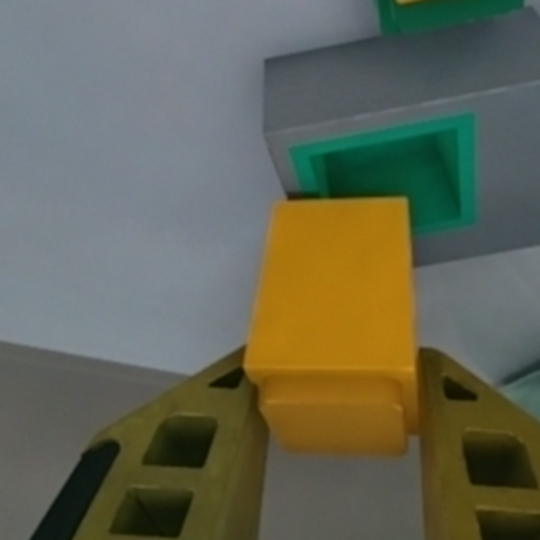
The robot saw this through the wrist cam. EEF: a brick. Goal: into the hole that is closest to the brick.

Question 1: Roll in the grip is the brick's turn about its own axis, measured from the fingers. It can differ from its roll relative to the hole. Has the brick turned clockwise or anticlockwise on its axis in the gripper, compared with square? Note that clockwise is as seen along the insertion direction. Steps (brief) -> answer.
Across its leading end, its midline runs from [286, 240] to [410, 237]
Square in the fingers, that would run from [285, 237] to [410, 241]
So it's rolled about 5° anticlockwise
Answer: Anticlockwise
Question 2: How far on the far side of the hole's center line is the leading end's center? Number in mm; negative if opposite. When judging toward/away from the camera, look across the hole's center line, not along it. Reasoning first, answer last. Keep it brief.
Leading end at [347, 239], hole at [390, 189]
Gap along the axis ≈ 6.8 mm
Pushed straight in, it lands at [344, 217]
Its miss has a component of 19.5 px further from the camera
Scale that way ≈ 2.41 px/mm
Offset = 19.5 / 2.41 = 8.1 mm
Answer: 8.1
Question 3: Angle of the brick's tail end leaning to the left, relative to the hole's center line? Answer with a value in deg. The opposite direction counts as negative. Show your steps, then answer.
Leading end at [347, 239]
30 mm back along its center line: [340, 360]
If it were straight, that would be at [362, 360]
The difference has a component of 22.0 px to the left
At about 4.71 px/mm, that's 22.0 / 4.71 = 4.7 mm
Its tail end leans asin(4.7 / 30) = 9° that way, so its leading end points to the right
Answer: 9
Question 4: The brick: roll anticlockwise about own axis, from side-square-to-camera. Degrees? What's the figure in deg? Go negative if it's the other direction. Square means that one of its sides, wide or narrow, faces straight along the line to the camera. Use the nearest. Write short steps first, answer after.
Across its leading end, its midline runs from [286, 240] to [410, 237]
Square to the camera, that would run from [285, 234] to [409, 243]
So it's rolled about 9° anticlockwise
Answer: 9
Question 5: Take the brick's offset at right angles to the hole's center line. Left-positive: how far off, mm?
13.1 mm
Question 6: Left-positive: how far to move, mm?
-13.1 mm
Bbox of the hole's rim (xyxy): [308, 127, 461, 241]
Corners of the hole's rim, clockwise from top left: [308, 155], [457, 127], [461, 218], [334, 241]
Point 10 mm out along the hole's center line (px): [397, 222]
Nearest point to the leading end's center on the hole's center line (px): [395, 211]
